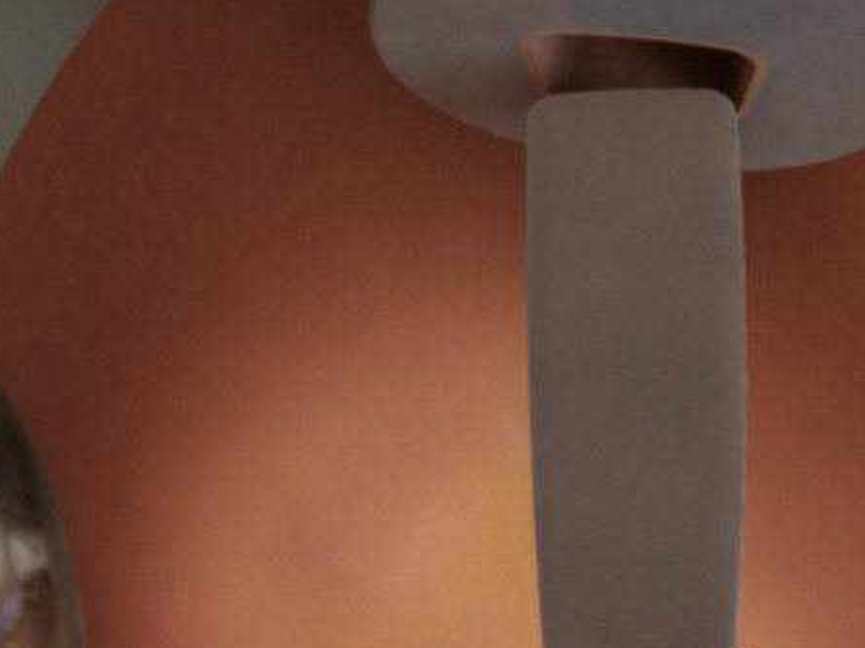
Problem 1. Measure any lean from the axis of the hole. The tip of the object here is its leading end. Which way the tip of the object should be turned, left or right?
It should be turned to the right.
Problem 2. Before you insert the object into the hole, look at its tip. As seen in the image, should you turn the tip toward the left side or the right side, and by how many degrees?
The right side, 8 degrees
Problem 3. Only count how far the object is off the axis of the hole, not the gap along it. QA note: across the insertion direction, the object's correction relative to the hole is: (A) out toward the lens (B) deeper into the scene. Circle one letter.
A
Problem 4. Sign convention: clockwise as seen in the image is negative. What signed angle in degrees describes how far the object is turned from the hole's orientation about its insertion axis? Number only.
2
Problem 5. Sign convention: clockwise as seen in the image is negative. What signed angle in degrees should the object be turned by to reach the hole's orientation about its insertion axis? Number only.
-2
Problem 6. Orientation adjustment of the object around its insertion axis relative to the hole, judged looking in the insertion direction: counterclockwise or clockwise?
clockwise
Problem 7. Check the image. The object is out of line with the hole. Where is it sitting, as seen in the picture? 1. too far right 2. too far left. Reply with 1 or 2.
2
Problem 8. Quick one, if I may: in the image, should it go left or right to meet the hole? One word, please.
right
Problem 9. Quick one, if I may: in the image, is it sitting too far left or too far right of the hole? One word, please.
left
